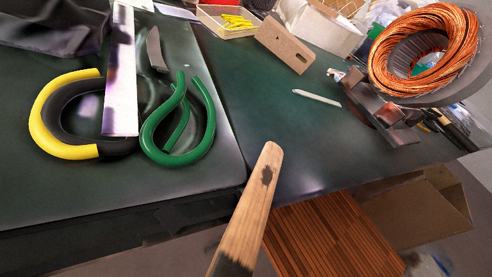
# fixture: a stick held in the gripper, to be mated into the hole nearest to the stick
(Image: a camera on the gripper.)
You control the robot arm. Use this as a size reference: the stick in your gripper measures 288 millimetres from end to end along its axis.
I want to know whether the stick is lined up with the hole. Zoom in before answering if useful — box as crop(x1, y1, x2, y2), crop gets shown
crop(190, 0, 430, 240)
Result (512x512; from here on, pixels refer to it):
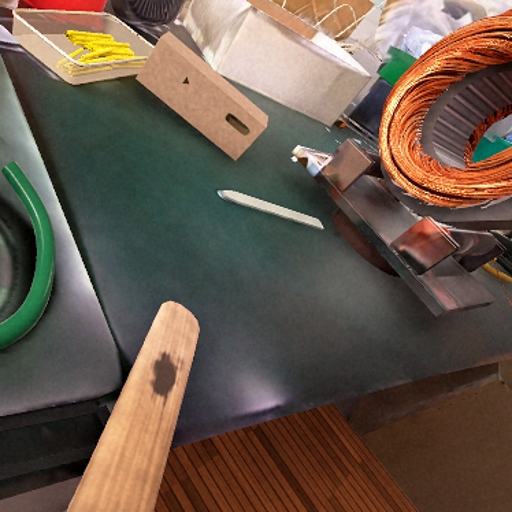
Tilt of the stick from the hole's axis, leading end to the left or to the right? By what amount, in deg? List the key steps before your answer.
Leading end at (184, 308)
50 mm back along its center line: (153, 395)
If it were straight, that would be at (159, 391)
The difference has a component of 5.2 px to the left
At about 2.6 px/mm, that's 5.2 / 2.6 = 2.0 mm
Its back end leans asin(2.0 / 50) = 2° that way, so its leading end points to the right
Answer: Right, 2°
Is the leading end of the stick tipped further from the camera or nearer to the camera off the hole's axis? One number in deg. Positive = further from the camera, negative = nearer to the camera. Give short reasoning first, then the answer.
If it were straight, the stick would be seen about 42° from end-on
It's seen about 46° from end-on
Its back end leans 46 - 42 = 4° further from the camera, so its leading end points nearer to the camera
Answer: -4
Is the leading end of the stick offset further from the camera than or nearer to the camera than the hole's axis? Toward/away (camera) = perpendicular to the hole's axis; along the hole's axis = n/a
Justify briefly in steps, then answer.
Leading end at (184, 308), hole at (237, 124)
Gap along the axis ≈ 239.0 mm
Pushed straight in, it lands at (234, 138)
Its miss has a component of 14.1 px further from the camera
Scale that way ≈ 1.18 px/mm
Offset = 14.1 / 1.18 = 11.9 mm
Answer: Further
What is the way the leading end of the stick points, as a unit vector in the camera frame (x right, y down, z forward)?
[0.35, -0.66, 0.67]
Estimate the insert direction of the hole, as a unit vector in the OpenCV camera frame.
[0.31, -0.62, 0.72]
